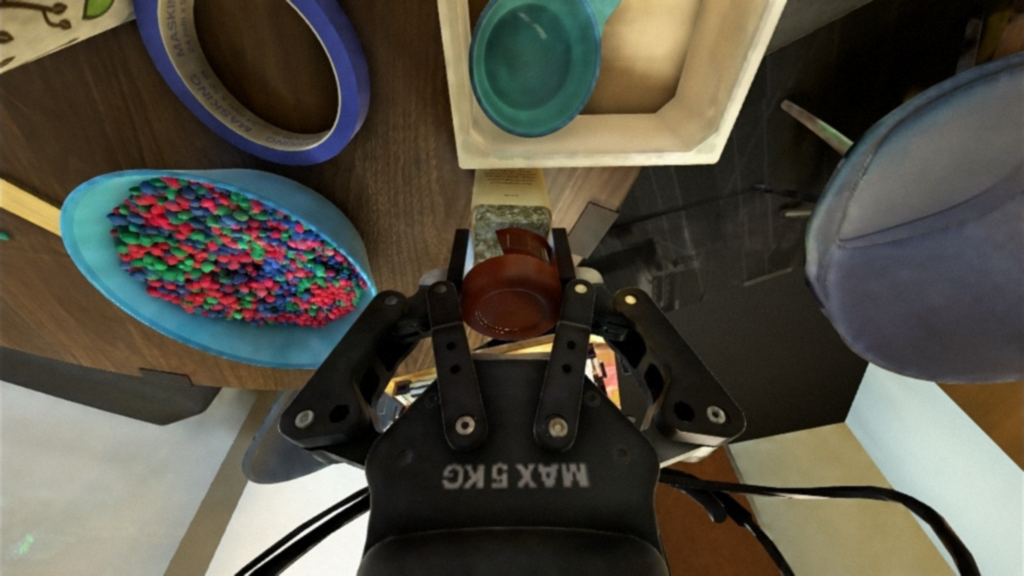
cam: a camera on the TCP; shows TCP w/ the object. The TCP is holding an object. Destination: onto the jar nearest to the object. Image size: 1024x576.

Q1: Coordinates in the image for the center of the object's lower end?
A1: (511, 291)

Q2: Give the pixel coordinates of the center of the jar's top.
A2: (511, 276)

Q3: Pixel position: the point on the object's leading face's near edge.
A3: (510, 253)

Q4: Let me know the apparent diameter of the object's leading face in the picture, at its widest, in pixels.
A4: 100

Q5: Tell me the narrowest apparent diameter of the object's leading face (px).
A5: 66

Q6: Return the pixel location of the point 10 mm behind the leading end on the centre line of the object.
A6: (511, 308)

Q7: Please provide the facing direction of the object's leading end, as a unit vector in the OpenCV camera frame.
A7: [-0.01, -0.74, 0.67]

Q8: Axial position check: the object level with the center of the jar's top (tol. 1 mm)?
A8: No

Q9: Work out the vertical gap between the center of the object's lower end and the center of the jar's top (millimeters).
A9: 14.0

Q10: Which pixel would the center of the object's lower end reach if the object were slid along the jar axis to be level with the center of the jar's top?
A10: (511, 270)

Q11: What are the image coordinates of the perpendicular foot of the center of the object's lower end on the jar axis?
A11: (512, 297)

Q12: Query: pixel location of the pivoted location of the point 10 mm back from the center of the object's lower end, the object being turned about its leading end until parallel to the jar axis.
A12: (512, 307)

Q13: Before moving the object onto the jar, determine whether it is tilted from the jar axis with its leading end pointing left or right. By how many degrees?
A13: 1 deg right

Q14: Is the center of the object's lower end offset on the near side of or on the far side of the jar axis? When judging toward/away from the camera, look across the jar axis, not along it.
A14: Near side

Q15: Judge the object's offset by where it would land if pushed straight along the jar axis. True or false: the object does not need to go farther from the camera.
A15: False

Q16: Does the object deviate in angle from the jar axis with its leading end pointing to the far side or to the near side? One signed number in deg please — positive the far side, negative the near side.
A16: -3

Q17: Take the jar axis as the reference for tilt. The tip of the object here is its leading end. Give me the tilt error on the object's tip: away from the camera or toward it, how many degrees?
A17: Toward the camera, 3°

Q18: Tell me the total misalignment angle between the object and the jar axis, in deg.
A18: 3
